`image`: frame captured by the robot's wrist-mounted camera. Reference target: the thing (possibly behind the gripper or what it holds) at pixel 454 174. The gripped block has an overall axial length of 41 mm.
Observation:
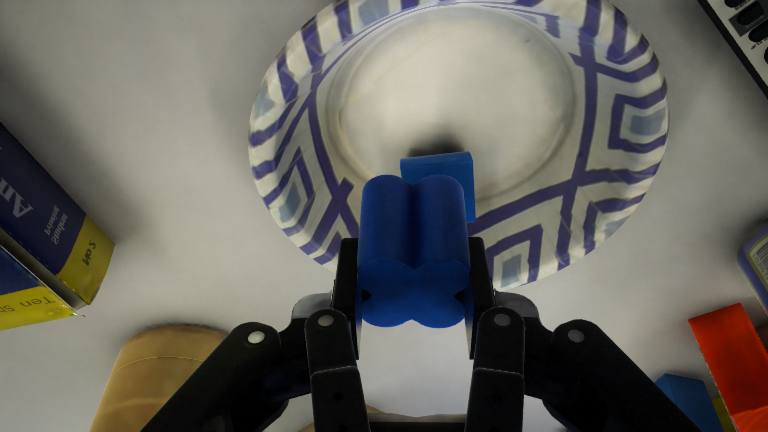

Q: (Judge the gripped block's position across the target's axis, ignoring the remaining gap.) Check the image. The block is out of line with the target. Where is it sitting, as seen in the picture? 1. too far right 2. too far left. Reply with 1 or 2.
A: 2
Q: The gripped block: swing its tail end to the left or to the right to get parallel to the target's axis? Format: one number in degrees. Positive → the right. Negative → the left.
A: 1
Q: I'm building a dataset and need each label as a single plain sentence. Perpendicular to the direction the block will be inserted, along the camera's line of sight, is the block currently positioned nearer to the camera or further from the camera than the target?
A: It is positioned further from the camera.
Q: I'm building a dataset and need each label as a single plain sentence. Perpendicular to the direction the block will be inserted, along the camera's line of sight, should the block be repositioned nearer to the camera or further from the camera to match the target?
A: It should be repositioned nearer to the camera.
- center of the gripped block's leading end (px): (412, 211)
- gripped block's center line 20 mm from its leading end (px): (413, 251)
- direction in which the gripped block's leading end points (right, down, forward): [0.02, -0.70, 0.72]
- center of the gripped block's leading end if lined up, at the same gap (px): (456, 188)
